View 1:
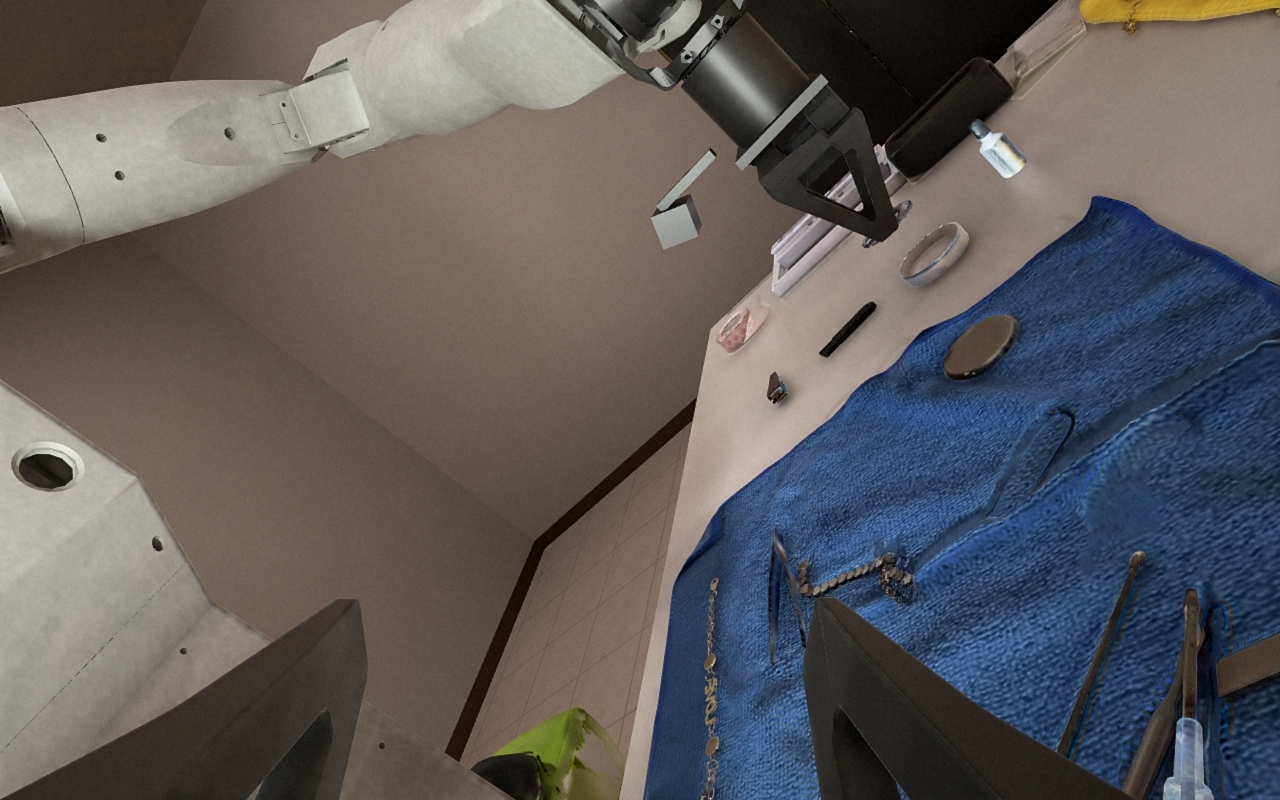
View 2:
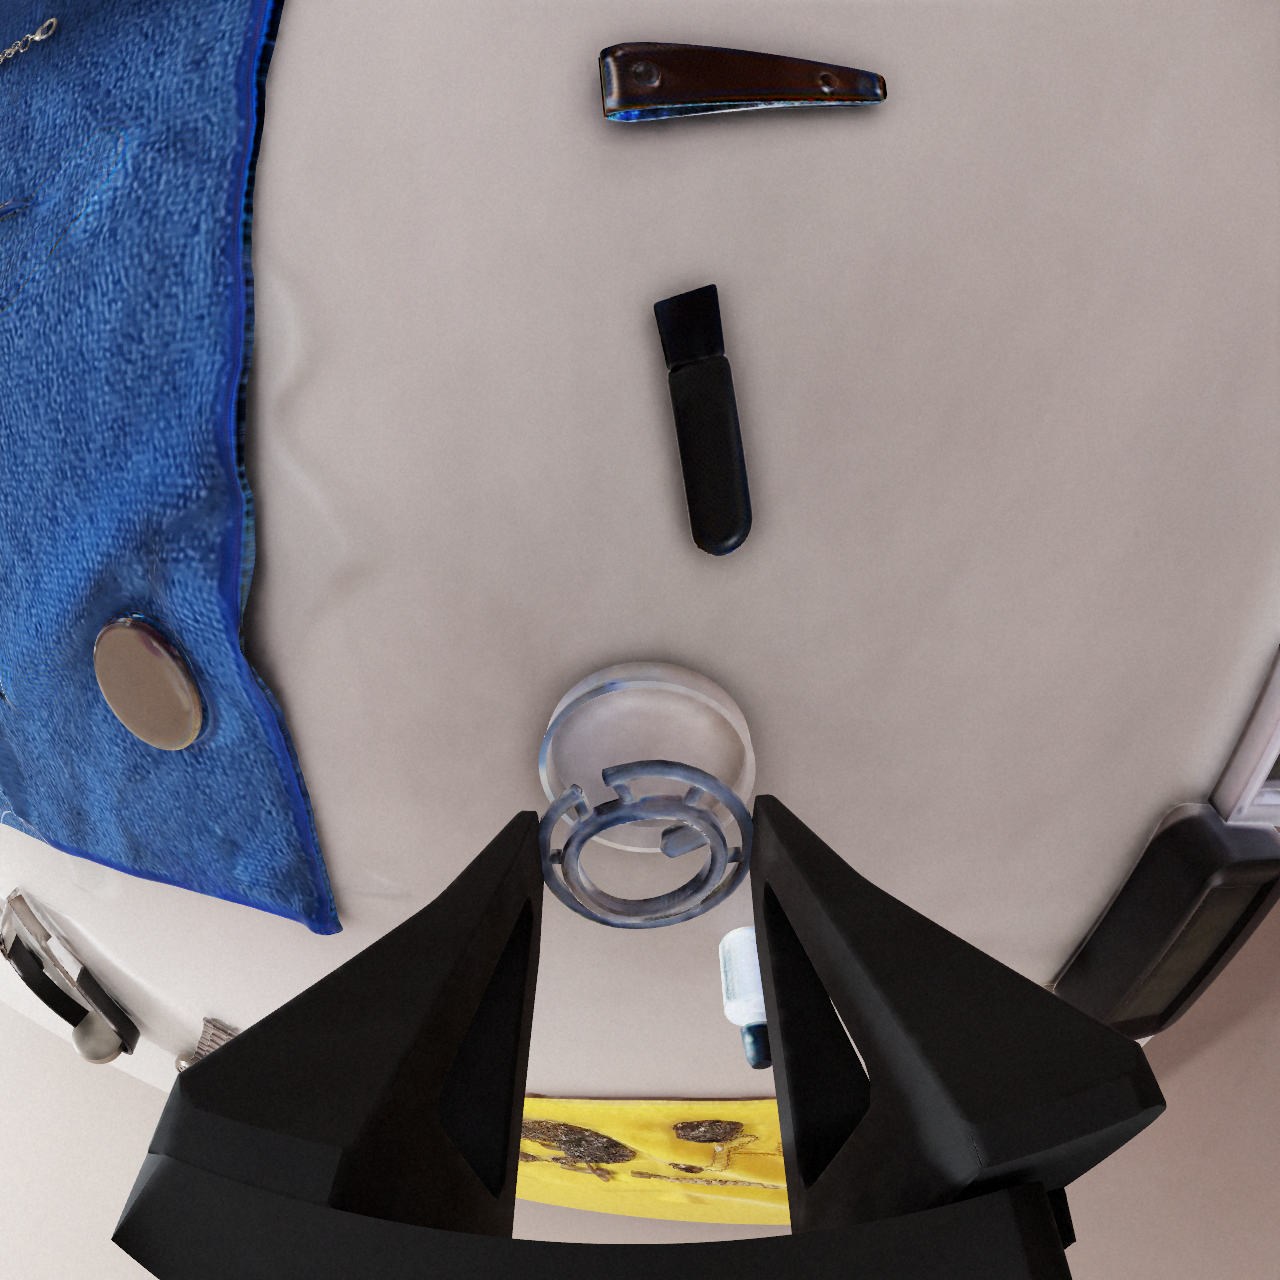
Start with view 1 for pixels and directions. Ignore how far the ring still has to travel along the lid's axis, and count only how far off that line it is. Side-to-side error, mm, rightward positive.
-6.9 mm

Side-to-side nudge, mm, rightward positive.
6.9 mm

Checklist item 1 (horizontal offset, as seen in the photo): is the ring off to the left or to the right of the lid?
Left

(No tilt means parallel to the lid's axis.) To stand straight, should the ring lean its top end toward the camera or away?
toward

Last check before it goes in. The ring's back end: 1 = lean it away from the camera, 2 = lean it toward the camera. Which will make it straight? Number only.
2
